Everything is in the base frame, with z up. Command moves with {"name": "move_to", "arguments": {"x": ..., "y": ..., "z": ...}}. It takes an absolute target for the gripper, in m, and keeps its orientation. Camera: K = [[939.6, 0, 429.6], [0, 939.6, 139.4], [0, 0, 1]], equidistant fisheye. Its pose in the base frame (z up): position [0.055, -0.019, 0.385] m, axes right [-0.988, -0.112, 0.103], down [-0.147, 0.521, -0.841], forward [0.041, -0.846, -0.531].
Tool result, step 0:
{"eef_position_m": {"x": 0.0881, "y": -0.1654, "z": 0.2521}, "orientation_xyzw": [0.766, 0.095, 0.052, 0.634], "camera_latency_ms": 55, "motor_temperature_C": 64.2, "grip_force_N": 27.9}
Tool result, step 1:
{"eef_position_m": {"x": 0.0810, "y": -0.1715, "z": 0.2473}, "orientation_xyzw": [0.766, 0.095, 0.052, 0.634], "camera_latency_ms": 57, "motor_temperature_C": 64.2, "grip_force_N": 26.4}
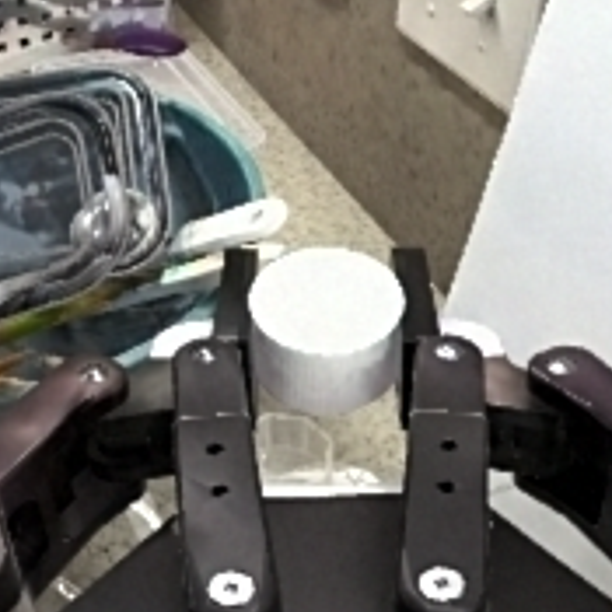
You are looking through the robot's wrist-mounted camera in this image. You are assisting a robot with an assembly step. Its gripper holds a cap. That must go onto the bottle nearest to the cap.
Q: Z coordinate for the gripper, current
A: 0.2473
